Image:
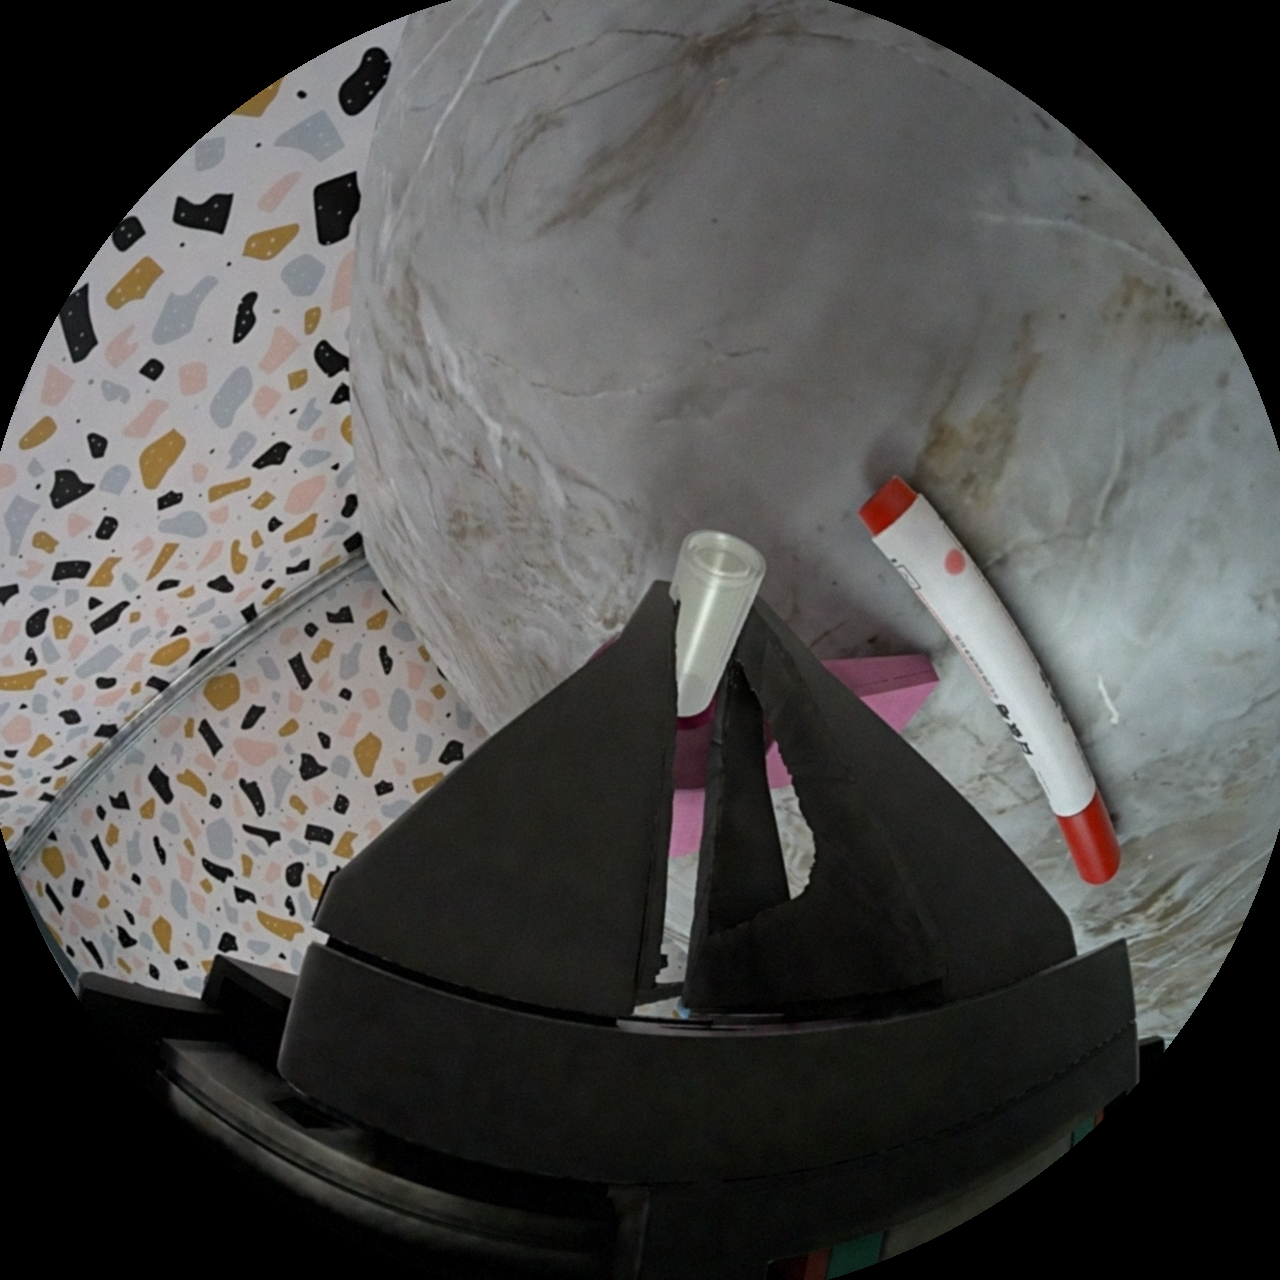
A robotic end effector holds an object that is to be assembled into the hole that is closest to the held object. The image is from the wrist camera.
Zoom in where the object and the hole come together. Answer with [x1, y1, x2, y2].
[540, 540, 830, 830]
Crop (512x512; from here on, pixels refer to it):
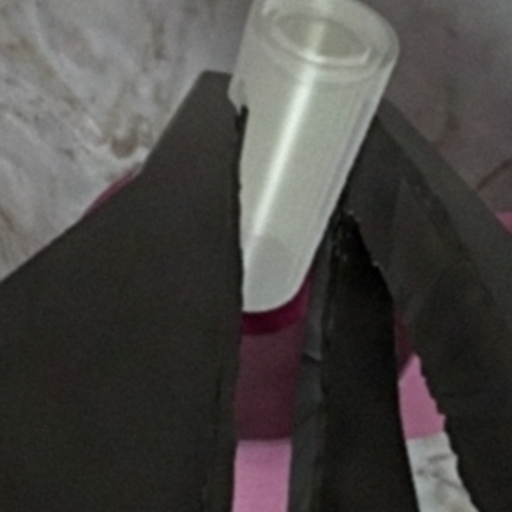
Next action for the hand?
Tilt the object's tail end 7.1 degrees left and 2.2 degrees closer to the camera, pivoting on its leading end. Then push it straight in.
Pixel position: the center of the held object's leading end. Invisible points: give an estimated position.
(244, 262)
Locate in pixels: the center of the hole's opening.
(245, 273)
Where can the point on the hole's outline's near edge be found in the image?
(236, 335)
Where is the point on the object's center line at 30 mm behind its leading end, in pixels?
(308, 75)
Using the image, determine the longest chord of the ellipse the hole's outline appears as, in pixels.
146 px
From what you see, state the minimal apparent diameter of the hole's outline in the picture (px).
117 px
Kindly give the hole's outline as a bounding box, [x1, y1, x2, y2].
[172, 217, 318, 336]
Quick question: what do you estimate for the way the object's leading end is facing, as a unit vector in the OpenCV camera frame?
[-0.15, 0.69, 0.71]
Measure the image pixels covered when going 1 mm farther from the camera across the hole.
6.3
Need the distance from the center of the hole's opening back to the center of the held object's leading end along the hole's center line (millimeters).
2 mm
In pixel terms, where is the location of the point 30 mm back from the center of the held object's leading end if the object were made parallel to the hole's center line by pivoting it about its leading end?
(270, 76)
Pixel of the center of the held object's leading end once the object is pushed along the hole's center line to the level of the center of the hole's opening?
(243, 273)
